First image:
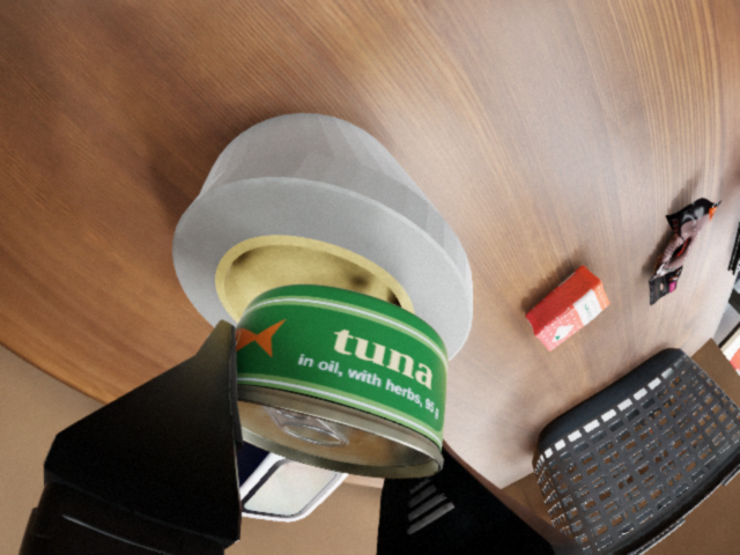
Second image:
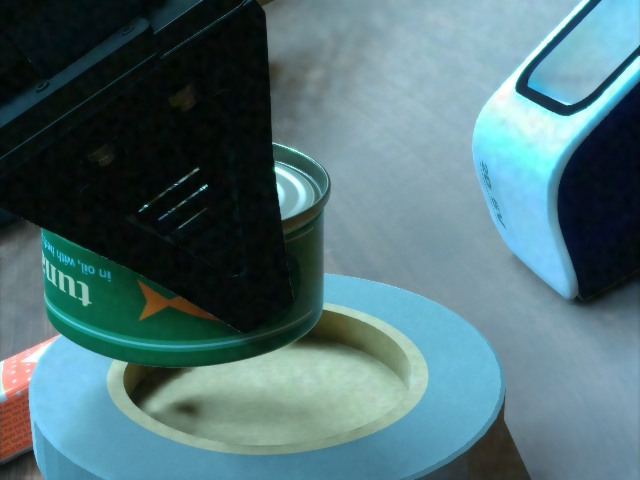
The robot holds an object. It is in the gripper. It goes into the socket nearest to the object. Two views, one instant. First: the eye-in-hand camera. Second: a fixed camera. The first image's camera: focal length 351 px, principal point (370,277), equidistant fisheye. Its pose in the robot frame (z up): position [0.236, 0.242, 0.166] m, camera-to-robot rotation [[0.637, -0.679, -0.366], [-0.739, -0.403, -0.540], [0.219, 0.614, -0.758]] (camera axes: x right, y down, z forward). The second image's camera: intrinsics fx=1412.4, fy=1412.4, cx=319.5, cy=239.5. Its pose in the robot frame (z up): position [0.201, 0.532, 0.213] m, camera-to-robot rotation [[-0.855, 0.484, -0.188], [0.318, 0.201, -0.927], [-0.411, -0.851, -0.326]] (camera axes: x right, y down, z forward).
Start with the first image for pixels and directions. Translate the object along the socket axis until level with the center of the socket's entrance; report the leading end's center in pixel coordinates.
(354,305)

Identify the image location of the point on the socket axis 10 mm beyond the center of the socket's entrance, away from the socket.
(303,334)

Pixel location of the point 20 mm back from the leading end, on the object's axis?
(328,402)

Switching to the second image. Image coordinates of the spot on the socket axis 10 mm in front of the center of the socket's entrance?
(267,336)

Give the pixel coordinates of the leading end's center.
(186,307)

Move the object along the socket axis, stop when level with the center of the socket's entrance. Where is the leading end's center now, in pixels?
(189,370)

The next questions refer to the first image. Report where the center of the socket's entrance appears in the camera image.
(310,314)

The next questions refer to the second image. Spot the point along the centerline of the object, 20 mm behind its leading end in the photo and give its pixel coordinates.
(184,238)

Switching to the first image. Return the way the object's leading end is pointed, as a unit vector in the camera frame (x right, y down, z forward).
[0.19, -0.74, 0.64]

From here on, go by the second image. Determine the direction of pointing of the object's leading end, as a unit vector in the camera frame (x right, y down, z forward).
[-0.02, 0.92, 0.39]

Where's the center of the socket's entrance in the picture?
(268,369)

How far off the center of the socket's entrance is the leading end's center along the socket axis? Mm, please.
19 mm

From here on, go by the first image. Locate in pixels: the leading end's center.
(342,349)

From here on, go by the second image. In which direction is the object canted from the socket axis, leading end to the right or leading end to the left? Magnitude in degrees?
1° left

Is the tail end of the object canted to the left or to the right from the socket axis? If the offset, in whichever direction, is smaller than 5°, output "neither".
neither
